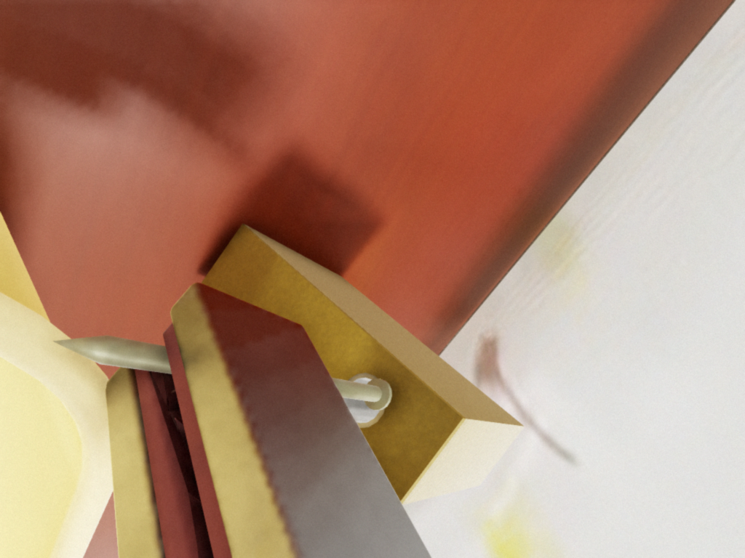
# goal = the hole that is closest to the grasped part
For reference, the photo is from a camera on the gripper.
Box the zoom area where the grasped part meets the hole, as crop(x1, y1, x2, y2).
crop(320, 310, 480, 470)
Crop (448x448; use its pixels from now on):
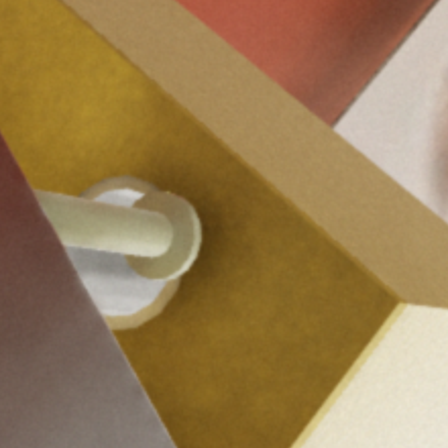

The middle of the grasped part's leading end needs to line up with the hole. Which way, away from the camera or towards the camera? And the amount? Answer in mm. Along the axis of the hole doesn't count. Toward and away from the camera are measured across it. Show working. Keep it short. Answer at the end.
Leading end at x=163, y=236, hole at x=118, y=251
Gap along the axis ≈ 6.2 mm
Pushed straight in, it lands at x=202, y=243
Its miss has a component of 81.7 px towards the camera
Scale that way ≈ 11.92 px/mm
Offset = 81.7 / 11.92 = 6.9 mm
Answer: away, 6.9 mm

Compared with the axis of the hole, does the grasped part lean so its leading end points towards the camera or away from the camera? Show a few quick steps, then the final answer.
Leading end at x=163, y=236
10 mm back along its center line: x=82, y=222
If it were straight, that would be at x=90, y=223
The difference has a component of 8.0 px away from the camera
At about 13.53 px/mm, that's 8.0 / 13.53 = 0.6 mm
Its tail end leans asin(0.6 / 10) = 3° that way, so its leading end points towards the camera
Answer: towards

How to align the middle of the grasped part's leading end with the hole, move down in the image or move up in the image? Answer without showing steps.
down
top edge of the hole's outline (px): x=128, y=188
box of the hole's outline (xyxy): [66, 189, 173, 315]
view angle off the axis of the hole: 30°
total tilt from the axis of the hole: 3°
